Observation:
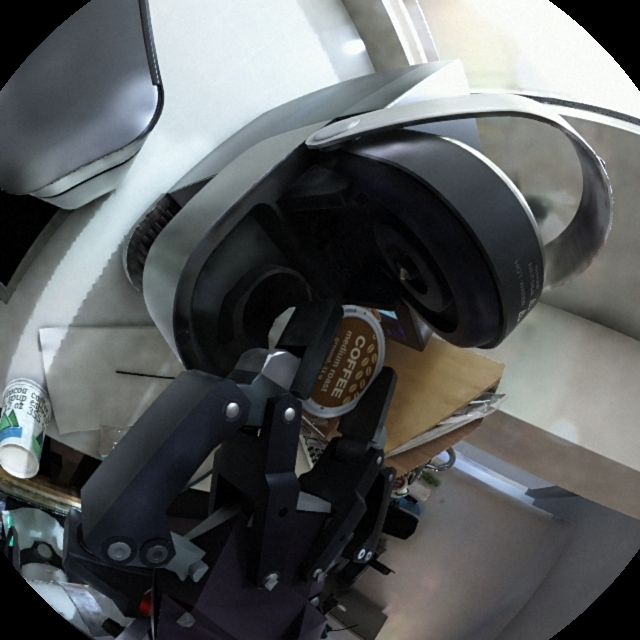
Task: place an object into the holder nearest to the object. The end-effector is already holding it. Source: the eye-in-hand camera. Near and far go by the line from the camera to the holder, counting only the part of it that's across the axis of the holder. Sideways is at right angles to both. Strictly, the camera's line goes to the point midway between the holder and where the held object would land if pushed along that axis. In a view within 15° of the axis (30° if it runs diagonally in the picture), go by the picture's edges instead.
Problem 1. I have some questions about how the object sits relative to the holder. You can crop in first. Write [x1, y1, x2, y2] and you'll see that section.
[210, 230, 400, 420]
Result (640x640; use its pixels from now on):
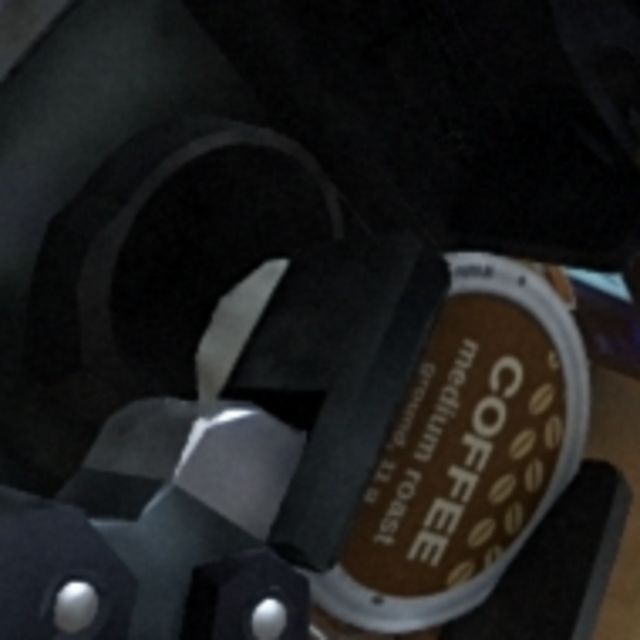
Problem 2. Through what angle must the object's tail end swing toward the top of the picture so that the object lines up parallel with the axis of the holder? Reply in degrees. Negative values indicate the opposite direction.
0
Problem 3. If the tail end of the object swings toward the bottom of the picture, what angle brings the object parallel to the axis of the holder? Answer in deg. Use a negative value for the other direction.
0
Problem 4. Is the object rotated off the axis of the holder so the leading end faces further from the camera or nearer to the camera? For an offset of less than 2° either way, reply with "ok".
further
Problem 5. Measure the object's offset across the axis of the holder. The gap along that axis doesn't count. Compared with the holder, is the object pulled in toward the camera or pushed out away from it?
Pushed out
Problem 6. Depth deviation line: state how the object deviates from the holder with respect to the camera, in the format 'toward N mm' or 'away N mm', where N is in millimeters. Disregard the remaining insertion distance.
away 14.2 mm
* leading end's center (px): (293, 364)
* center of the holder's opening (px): (230, 281)
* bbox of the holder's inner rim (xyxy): [109, 143, 334, 409]
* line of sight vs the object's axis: 32°
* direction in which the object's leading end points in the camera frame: [-0.53, -0.20, 0.82]
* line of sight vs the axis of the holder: 41°
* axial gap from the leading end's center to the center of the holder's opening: 7.8 mm
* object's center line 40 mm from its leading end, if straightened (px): (475, 462)
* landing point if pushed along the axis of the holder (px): (264, 348)
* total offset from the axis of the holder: 15.9 mm
